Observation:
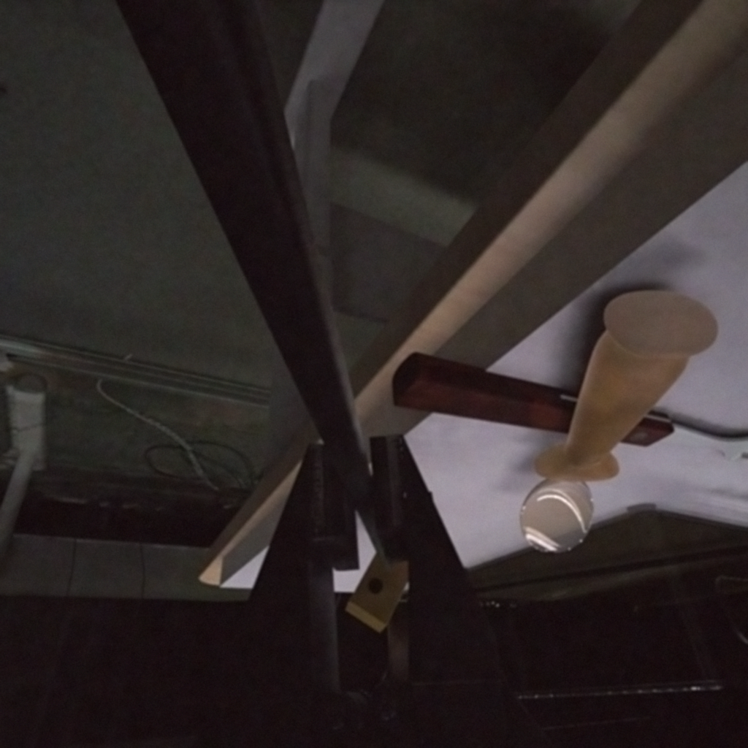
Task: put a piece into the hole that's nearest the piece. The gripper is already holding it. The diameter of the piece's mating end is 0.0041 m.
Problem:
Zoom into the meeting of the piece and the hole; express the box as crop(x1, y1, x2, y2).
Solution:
crop(350, 510, 450, 610)
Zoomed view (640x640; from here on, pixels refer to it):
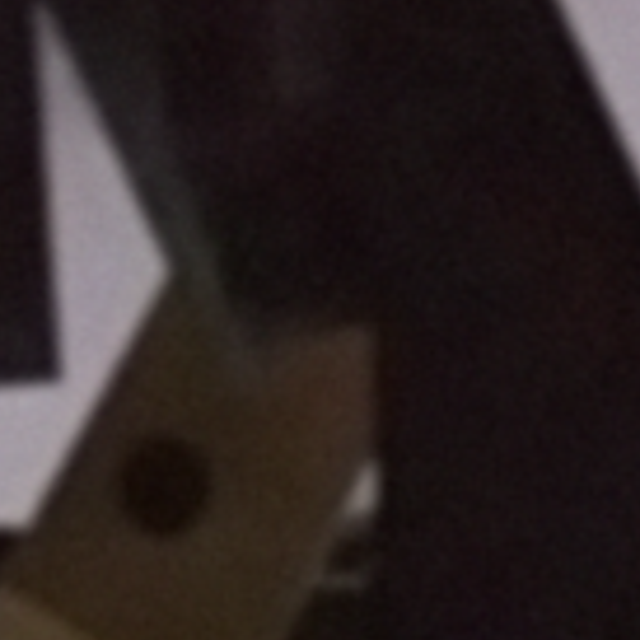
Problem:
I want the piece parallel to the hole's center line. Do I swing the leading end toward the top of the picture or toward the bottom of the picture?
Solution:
down
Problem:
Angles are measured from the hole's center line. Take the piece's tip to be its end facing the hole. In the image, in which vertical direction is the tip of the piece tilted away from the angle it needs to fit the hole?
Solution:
Up
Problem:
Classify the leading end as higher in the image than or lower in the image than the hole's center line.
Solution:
higher
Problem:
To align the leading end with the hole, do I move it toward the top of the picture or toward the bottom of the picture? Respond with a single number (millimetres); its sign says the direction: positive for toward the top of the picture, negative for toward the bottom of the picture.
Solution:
-7.2
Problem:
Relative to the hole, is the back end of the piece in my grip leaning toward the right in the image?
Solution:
No
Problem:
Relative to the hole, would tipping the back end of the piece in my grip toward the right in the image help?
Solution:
Yes
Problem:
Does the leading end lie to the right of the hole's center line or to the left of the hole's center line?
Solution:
right
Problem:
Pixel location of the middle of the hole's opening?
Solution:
(164, 485)
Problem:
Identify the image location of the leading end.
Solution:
(246, 369)
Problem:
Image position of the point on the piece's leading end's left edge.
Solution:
(218, 369)
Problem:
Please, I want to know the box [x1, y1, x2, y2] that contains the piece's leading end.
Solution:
[218, 339, 274, 399]
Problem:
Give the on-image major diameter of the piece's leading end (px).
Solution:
60 px
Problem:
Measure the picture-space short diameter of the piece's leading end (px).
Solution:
56 px
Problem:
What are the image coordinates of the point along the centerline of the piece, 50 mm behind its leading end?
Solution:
(205, 249)
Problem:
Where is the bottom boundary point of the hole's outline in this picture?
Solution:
(164, 537)
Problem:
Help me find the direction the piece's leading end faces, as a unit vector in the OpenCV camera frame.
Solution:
[0.07, 0.48, 0.87]
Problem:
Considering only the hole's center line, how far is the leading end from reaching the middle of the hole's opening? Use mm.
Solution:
Unclear from nearly end-on: about 0 to 9 mm. A look from the side would help.
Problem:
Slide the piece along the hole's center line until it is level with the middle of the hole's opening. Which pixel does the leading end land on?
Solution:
(243, 375)
